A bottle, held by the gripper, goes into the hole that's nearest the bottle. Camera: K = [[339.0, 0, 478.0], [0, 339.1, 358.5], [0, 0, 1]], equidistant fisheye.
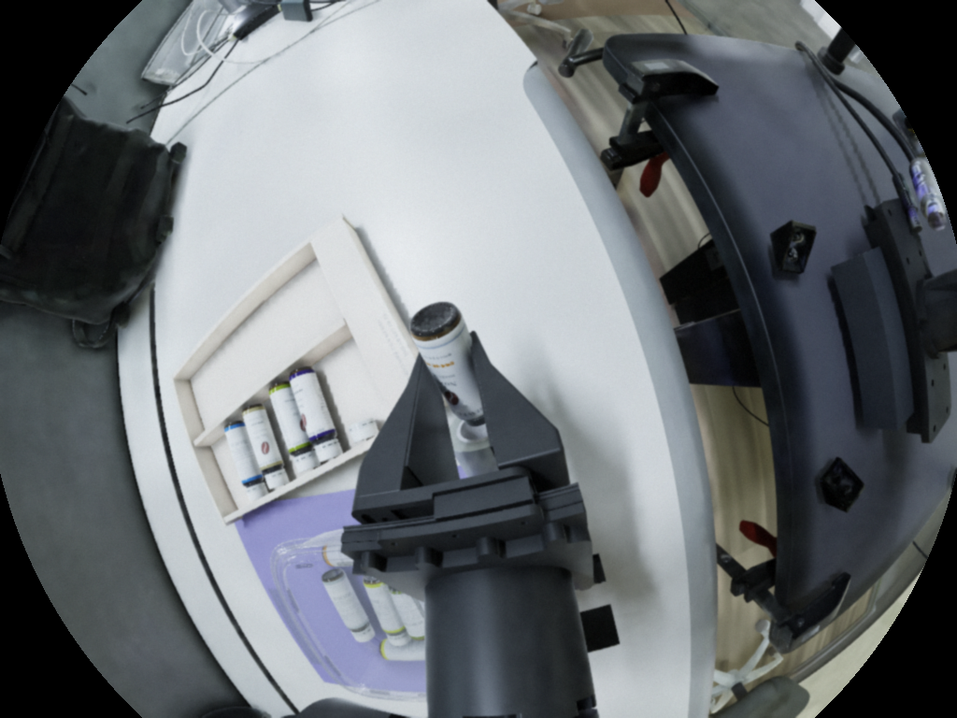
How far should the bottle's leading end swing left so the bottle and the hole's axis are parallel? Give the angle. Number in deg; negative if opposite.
-1
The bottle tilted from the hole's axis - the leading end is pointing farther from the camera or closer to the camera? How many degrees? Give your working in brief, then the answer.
If it were straight, the bottle would be seen about 60° from end-on
It's seen about 40° from end-on
Its back end leans 60 - 40 = 20° closer to the camera, so its leading end points farther from the camera
=> 20° farther
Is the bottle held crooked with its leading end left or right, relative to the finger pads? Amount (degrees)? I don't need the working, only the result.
1° left
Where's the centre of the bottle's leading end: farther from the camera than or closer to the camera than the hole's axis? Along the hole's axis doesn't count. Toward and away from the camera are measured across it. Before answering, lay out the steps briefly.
Leading end at (477, 413), hole at (482, 422)
Gap along the axis ≈ 10.1 mm
Pushed straight in, it lands at (484, 426)
Its miss has a component of 4.4 px closer to the camera
Scale that way ≈ 0.92 px/mm
Offset = 4.4 / 0.92 = 4.8 mm
=> Closer
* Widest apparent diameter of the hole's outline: 50 px
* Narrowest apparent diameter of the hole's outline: 27 px
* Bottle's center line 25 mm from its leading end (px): (464, 385)
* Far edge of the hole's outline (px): (477, 411)
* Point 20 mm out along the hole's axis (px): (469, 395)
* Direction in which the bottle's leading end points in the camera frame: [0.27, 0.69, 0.67]
